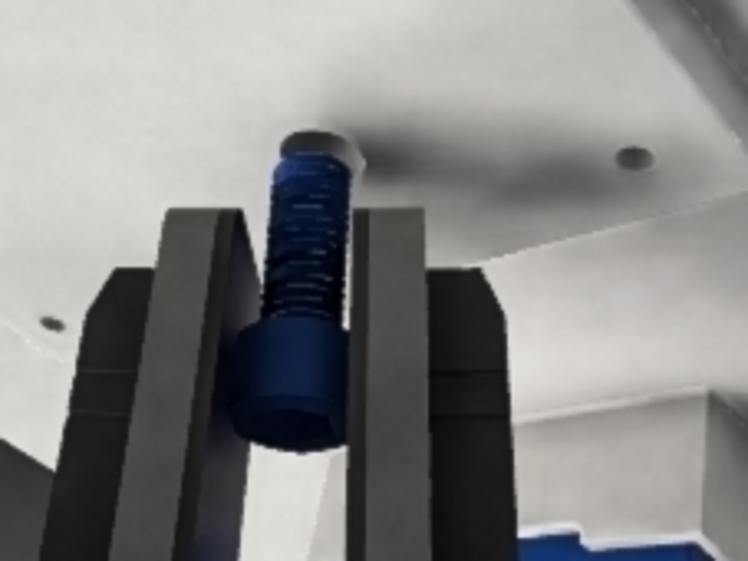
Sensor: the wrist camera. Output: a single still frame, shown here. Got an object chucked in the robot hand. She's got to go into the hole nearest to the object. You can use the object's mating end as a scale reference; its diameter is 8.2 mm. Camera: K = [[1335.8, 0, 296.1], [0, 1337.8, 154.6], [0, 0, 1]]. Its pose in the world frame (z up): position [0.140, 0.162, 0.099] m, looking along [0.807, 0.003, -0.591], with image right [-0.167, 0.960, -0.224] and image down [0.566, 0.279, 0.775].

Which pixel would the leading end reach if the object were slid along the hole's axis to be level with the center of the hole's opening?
[319, 147]

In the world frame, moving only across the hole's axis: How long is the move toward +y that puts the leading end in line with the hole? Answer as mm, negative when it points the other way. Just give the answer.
+1

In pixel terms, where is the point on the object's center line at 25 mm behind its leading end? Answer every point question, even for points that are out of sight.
[296, 391]

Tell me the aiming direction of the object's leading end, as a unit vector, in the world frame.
[0.01, -0.16, -0.99]

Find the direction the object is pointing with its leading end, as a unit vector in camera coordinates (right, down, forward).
[0.07, -0.81, 0.59]

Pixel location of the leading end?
[312, 172]

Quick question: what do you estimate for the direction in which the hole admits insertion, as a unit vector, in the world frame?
[0.00, 0.00, -1.00]

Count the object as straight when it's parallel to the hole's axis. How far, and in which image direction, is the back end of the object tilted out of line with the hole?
9.2° to the right

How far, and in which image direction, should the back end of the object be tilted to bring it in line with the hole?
9.2° to the left

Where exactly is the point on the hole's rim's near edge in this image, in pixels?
[328, 133]

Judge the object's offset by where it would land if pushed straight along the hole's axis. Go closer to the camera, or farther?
Farther.

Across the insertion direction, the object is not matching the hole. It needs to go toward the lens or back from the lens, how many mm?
Back from the lens, 2 mm.

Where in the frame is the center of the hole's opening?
[321, 158]

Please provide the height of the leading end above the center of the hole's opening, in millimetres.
3 mm

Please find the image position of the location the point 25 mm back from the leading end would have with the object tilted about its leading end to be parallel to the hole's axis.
[253, 383]

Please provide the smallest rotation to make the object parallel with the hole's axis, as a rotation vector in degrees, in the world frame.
[9, 0, 0]
